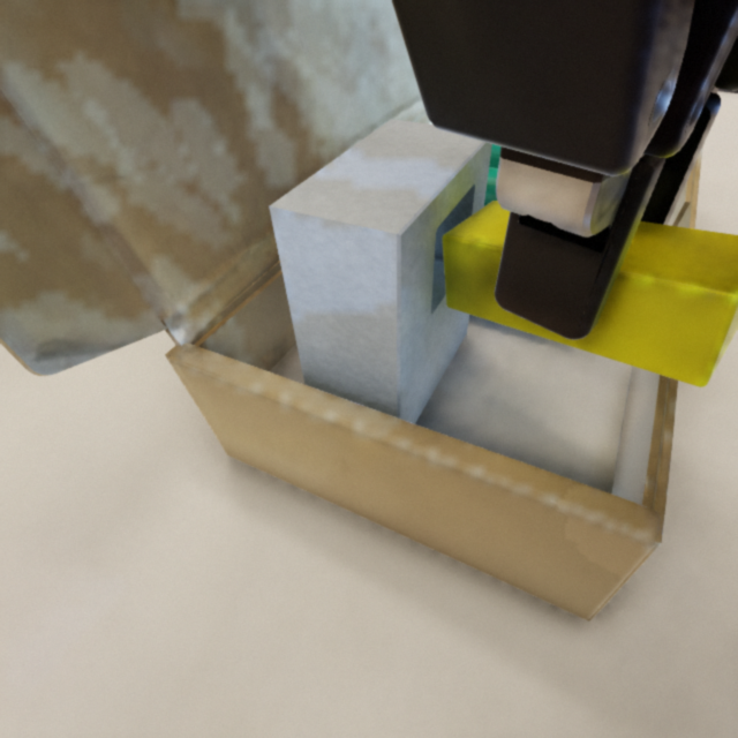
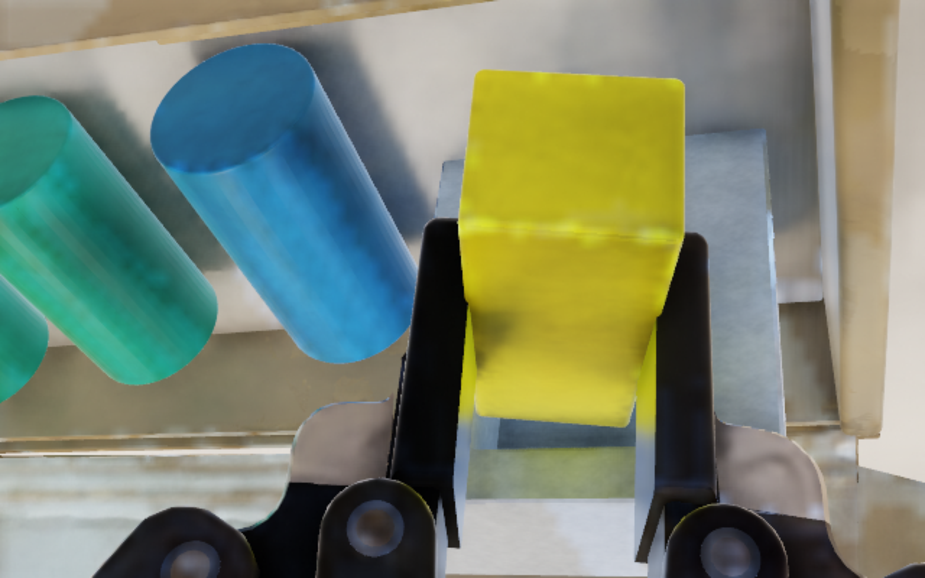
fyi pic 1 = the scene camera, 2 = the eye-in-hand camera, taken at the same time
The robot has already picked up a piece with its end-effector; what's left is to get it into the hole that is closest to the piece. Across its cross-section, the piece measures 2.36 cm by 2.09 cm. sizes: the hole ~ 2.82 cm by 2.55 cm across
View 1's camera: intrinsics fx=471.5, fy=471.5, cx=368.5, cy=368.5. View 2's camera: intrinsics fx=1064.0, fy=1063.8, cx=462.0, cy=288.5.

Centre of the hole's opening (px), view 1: [453, 249]
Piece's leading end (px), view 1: [468, 253]
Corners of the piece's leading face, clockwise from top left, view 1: [439, 235], [492, 198], [492, 269], [444, 308]
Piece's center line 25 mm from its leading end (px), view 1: [559, 274]
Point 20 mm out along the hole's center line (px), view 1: [527, 265]
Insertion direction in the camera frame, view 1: [-0.88, -0.30, 0.36]
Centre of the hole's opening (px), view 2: [560, 376]
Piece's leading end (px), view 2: [555, 361]
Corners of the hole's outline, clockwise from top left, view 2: [484, 315], [650, 305], [647, 446], [468, 450]
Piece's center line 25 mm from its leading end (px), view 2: [561, 291]
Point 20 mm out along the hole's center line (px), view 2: [533, 307]
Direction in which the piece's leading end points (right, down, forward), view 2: [0.04, 0.44, 0.90]
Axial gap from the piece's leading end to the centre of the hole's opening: 4 mm
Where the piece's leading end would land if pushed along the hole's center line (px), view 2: [560, 375]
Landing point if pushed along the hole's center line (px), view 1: [453, 250]
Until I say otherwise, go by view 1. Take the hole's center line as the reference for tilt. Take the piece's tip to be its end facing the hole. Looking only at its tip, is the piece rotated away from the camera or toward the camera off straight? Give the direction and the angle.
Away from the camera, 17°
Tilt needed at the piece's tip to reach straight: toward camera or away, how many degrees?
Toward, 17°
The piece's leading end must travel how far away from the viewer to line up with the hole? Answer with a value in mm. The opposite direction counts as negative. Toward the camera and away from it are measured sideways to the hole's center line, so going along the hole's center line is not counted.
0
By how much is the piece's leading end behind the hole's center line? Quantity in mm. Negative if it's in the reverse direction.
0
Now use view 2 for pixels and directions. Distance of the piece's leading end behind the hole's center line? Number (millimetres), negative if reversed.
0
